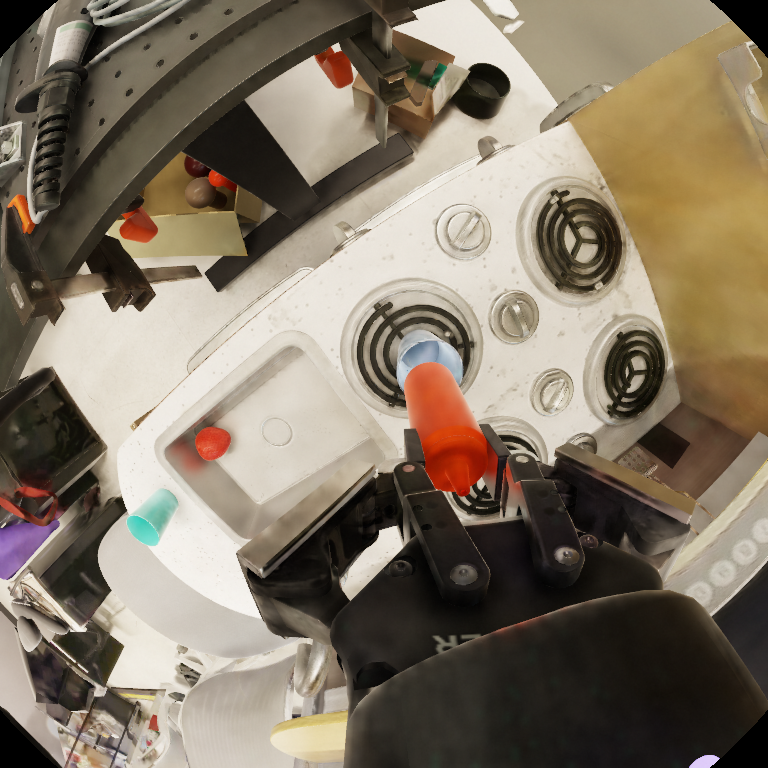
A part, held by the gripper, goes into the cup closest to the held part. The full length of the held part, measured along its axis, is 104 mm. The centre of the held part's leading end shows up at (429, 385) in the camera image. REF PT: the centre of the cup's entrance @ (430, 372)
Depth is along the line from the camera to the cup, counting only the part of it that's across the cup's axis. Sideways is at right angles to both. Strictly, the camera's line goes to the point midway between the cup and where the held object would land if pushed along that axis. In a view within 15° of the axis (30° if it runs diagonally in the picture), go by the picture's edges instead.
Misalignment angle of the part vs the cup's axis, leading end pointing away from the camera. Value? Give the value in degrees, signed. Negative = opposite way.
-4
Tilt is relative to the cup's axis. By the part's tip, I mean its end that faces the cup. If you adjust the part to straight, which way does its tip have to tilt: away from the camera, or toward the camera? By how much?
Away from the camera, 4 degrees
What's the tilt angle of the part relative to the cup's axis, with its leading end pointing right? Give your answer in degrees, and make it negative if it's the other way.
4
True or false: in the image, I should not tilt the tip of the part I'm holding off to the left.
False
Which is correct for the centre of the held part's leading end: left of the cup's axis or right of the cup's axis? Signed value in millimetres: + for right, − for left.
-4.9
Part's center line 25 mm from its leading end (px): (434, 402)
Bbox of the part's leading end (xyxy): [403, 361, 453, 407]
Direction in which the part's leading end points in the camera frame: [-0.02, -0.40, 0.92]
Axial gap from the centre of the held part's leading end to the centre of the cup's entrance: 21.5 mm
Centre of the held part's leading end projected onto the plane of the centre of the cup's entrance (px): (424, 375)
